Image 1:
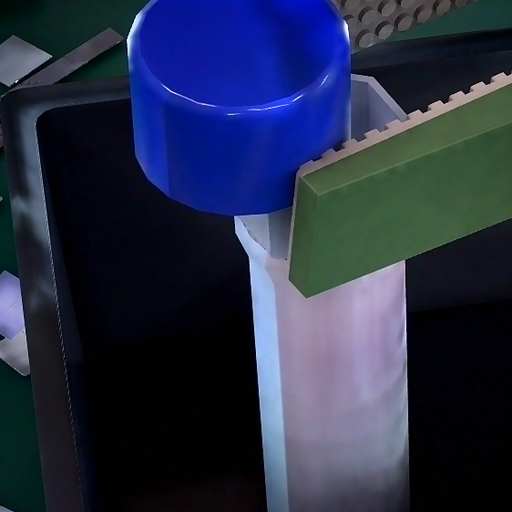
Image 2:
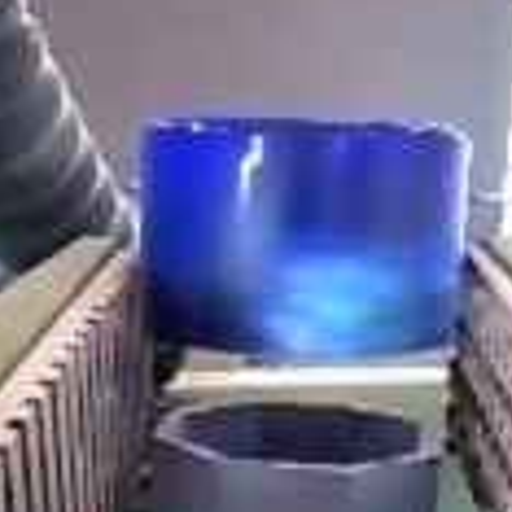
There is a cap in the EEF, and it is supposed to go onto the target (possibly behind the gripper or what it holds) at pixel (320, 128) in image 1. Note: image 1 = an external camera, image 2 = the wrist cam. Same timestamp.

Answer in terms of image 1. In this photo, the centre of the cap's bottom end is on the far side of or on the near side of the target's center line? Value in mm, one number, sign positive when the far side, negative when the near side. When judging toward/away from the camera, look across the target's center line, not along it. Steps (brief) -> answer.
Image 1: bottom at (242, 136), target at (320, 128)
Image 2: bottom at (296, 328), target at (298, 430)
Let g be the gap along the axis, d the offset away from image 1's camera, and s the offset to the right in image 1
s ≈ -12.6 mm
In image 1 it looks -0.7 mm out along the axis: 0.71 g + 0.71 d + 0.01 s = -0.7
In image 2 it looks 11.1 mm out along the axis: 0.97 g - 0.12 d - 0.2 s = 11.1
Solving: g = 7.8 mm, d = -8.6 mm
Final answer: -8.6
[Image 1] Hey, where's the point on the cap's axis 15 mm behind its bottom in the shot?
(239, 68)
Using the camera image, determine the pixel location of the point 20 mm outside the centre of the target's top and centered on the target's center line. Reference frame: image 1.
(316, 38)
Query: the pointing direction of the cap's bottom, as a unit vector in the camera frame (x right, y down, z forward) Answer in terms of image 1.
[-0.01, 0.67, 0.74]
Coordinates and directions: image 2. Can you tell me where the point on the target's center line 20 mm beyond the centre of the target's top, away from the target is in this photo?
(309, 221)
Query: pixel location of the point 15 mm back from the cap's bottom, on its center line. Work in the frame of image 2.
(301, 187)
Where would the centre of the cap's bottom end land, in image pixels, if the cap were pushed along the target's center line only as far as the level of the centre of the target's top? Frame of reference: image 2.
(293, 398)
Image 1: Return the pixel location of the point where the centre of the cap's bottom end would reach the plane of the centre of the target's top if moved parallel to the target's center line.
(244, 171)
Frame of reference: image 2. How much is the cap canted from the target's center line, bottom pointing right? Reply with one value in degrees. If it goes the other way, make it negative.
+1
